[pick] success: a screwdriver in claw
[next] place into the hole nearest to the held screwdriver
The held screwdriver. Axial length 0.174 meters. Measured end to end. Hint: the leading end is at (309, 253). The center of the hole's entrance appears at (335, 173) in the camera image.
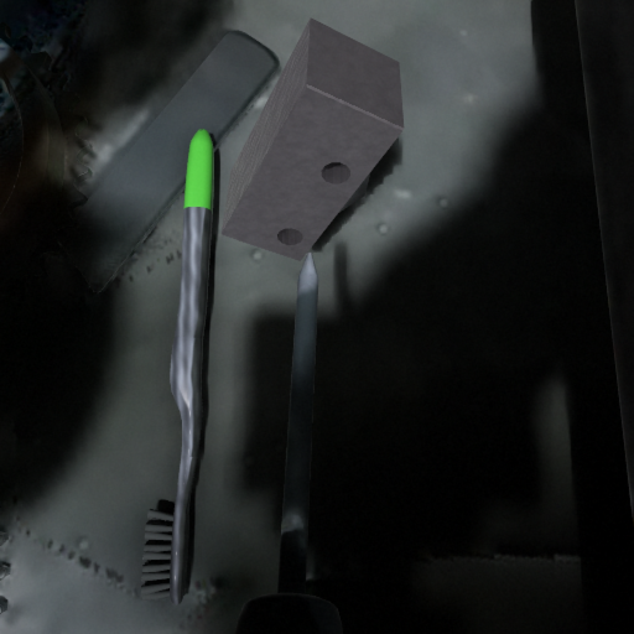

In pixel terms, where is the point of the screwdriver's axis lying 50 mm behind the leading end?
(300, 441)
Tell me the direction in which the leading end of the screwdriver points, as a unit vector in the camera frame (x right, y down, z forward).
[0.03, -0.84, 0.55]
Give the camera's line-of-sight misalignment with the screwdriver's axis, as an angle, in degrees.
50.9°
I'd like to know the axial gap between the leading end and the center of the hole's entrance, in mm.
27.3 mm
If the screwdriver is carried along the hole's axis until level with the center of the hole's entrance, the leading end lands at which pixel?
(313, 177)
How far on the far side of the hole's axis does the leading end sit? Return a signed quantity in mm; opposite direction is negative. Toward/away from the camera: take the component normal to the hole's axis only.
1.7
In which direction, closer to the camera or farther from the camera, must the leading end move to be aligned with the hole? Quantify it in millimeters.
closer, 1.7 mm
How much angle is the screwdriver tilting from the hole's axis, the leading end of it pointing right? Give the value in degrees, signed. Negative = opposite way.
0.0
